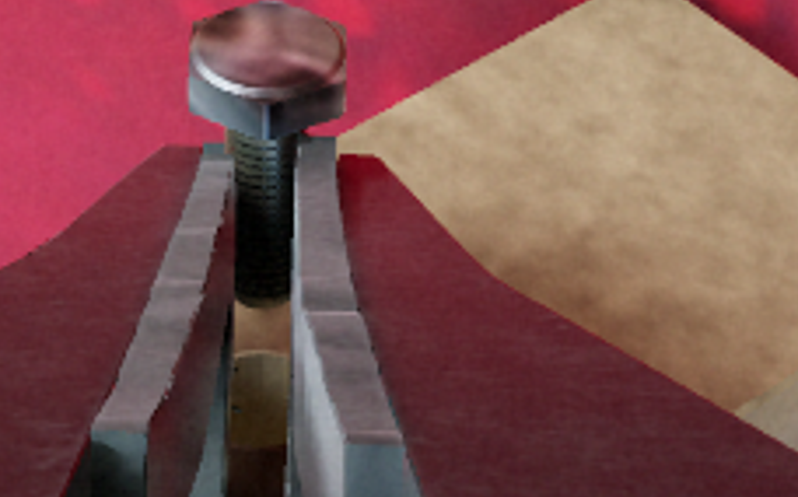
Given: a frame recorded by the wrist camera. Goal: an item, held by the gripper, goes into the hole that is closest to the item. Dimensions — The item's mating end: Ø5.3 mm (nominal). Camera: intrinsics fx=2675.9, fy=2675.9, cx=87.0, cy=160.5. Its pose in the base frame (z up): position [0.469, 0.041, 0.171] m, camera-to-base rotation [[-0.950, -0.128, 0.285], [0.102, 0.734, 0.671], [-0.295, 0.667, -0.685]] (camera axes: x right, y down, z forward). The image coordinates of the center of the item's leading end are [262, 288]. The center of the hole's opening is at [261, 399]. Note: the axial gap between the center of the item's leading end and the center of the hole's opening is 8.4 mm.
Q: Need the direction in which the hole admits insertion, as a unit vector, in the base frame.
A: [0.06, 1.00, 0.00]
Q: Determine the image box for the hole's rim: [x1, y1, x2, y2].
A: [199, 354, 322, 446]
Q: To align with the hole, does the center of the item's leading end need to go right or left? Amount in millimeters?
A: 0.0 mm
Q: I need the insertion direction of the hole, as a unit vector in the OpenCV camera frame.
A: [0.04, 0.72, 0.69]
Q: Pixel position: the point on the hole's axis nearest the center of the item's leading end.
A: [261, 315]
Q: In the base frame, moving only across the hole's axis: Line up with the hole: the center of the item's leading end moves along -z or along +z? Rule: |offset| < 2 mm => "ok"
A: +z
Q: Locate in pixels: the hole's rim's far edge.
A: [261, 353]
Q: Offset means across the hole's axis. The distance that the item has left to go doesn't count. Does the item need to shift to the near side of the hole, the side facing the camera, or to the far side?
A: near
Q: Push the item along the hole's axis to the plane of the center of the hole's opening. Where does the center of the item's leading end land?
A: [261, 372]
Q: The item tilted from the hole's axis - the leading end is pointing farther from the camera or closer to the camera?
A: Closer
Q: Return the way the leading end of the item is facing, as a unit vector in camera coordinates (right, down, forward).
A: [0.02, 0.78, 0.63]
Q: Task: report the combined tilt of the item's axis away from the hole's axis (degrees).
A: 4.5
